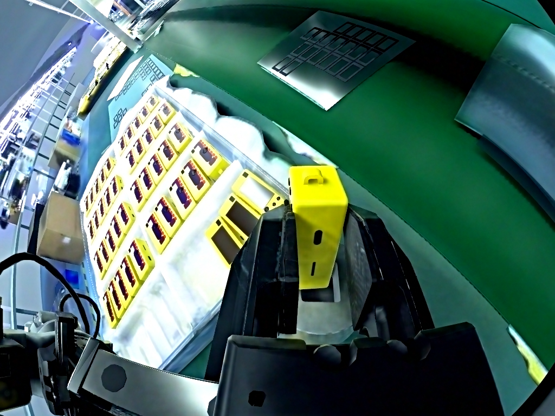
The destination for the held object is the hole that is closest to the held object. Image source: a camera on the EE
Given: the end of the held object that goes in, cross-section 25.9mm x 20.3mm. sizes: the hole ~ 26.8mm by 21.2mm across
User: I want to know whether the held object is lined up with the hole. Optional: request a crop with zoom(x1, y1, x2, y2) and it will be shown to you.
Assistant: zoom(190, 110, 380, 300)
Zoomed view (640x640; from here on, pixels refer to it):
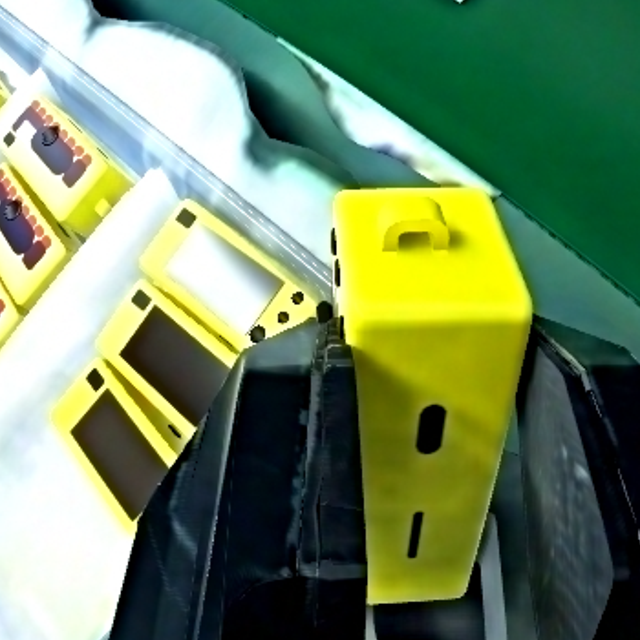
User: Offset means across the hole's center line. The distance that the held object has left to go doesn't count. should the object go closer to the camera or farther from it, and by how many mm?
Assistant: closer to the camera, 4.0 mm
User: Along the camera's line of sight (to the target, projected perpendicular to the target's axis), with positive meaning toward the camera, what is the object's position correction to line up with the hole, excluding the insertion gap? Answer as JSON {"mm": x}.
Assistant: {"mm": 4.0}
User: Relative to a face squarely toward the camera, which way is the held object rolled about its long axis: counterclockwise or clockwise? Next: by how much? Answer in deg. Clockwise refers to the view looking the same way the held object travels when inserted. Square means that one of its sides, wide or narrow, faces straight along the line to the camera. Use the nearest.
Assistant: Counterclockwise, 12°
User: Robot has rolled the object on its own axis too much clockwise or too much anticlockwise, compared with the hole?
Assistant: anticlockwise
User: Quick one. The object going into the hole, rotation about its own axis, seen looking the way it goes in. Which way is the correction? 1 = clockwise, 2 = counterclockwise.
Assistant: 1
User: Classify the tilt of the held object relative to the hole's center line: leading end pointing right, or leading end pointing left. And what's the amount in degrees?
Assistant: Right, 1°
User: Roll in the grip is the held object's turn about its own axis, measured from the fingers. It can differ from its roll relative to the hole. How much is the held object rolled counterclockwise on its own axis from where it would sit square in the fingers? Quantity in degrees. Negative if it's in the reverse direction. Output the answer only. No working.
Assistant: 5
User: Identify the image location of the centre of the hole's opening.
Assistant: (438, 574)
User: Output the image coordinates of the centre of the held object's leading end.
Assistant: (395, 541)
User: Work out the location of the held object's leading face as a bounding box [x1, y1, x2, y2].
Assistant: [330, 479, 465, 610]
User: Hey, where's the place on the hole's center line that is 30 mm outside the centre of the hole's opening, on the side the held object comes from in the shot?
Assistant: (467, 458)
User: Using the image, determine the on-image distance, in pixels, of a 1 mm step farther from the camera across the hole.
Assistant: 5.1
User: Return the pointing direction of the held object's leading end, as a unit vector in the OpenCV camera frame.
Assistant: [0.03, 0.75, 0.66]
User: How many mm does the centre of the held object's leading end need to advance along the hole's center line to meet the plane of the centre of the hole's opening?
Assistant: 1.4 mm
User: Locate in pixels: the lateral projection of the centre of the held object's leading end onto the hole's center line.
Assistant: (439, 570)
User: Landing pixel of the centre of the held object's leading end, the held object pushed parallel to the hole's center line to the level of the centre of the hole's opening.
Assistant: (394, 545)
